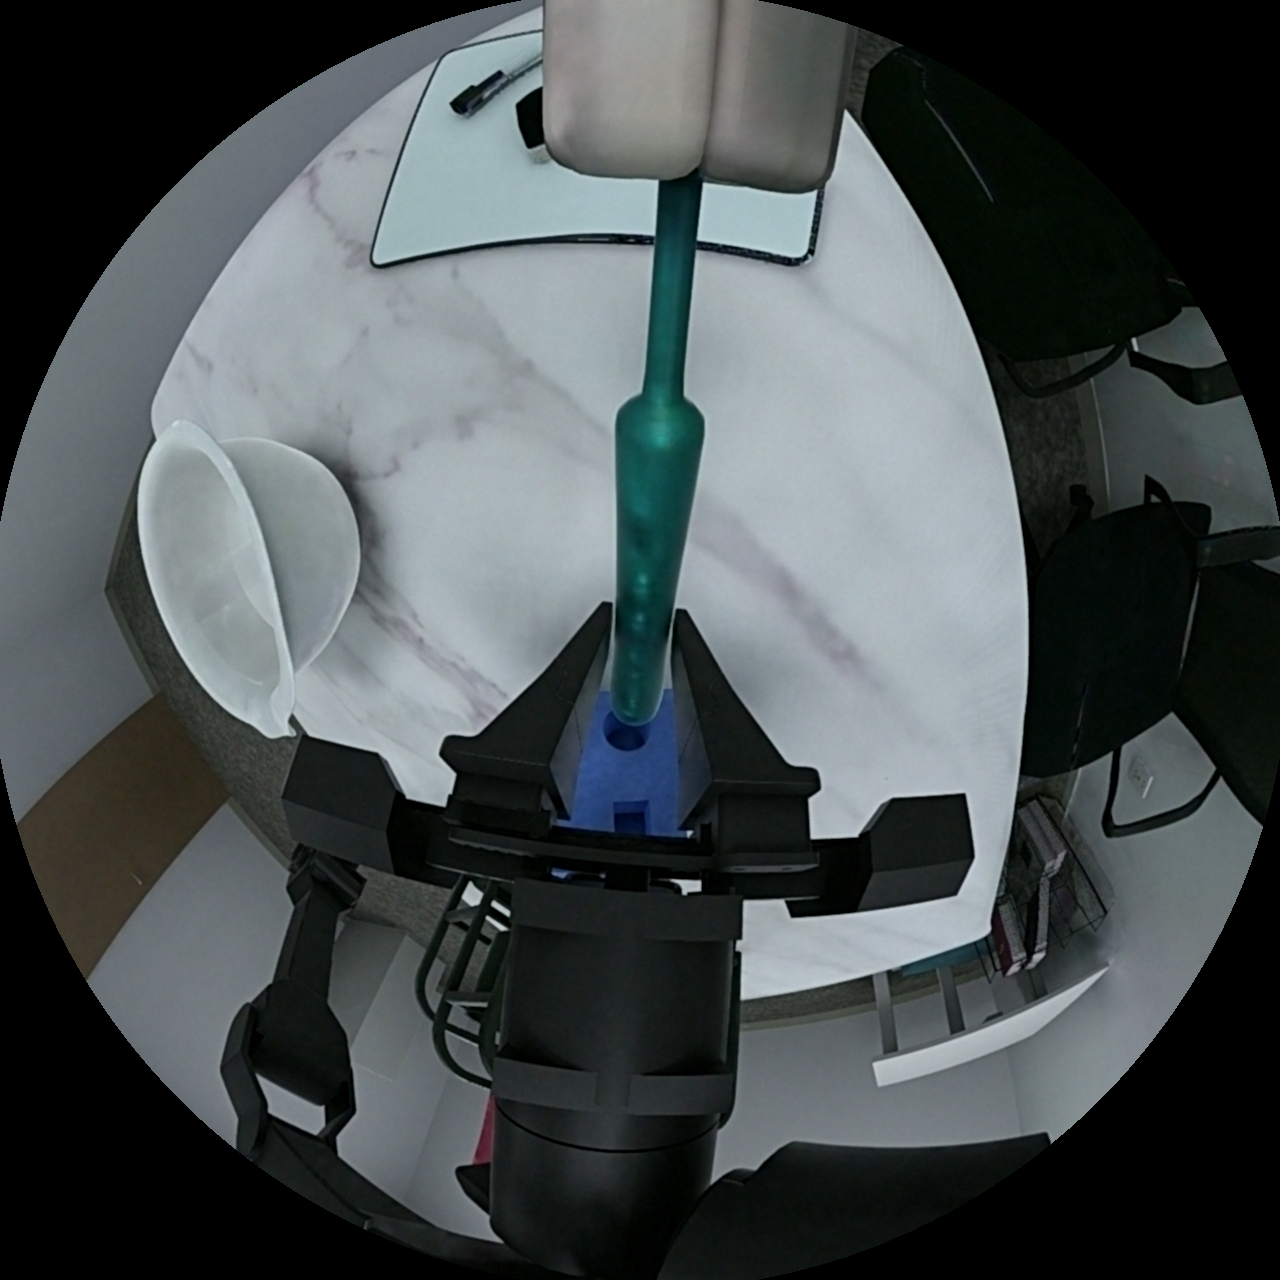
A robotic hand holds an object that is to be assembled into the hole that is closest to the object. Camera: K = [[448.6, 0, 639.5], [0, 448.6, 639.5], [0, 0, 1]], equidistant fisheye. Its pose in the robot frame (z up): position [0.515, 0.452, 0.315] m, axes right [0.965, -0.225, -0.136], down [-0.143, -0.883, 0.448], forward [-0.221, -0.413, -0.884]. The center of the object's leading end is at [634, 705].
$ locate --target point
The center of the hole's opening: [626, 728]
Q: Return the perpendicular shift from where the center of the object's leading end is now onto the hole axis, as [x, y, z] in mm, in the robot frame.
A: [-2.3, 2.5, -2.7]

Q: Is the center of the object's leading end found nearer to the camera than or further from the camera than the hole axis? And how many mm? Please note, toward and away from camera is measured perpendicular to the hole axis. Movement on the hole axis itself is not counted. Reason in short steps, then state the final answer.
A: Leading end at [634, 705], hole at [626, 728]
Gap along the axis ≈ 39.5 mm
Pushed straight in, it lands at [630, 734]
Its miss has a component of 5.5 px nearer to the camera
Scale that way ≈ 1.64 px/mm
Offset = 5.5 / 1.64 = 3.4 mm
So: 3.4 mm nearer

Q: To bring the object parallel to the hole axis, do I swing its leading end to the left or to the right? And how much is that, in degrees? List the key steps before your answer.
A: Leading end at [634, 705]
50 mm back along its center line: [639, 653]
If it were straight, that would be at [641, 653]
The difference has a component of 2.1 px to the left
At about 2.58 px/mm, that's 2.1 / 2.58 = 0.8 mm
Its back end leans asin(0.8 / 50) = 1° that way, so its leading end points to the right
So: 1 deg left

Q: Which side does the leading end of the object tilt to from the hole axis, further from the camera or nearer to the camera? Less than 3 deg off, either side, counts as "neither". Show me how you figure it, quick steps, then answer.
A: If it were straight, the object would be seen about 24° from end-on
It's seen about 24° from end-on
Its back end leans 24 - 24 = 0°
So: neither

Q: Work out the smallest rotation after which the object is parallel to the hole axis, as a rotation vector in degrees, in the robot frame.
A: [0, 1, -1]

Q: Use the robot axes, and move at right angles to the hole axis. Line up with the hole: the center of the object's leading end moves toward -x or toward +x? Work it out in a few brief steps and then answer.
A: Move to the right ≈ -2.7 mm, along [0.94, -0.33, -0.08]
Move further from the camera ≈ 3.3 mm, along [0.09, 0.49, -0.86]
x: -2.7 × 0.94 + 3.3 × 0.09 = -2.2 mm
So: -x

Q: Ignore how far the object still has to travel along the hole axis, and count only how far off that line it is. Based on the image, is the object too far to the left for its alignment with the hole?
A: No

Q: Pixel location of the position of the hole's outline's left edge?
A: [602, 725]
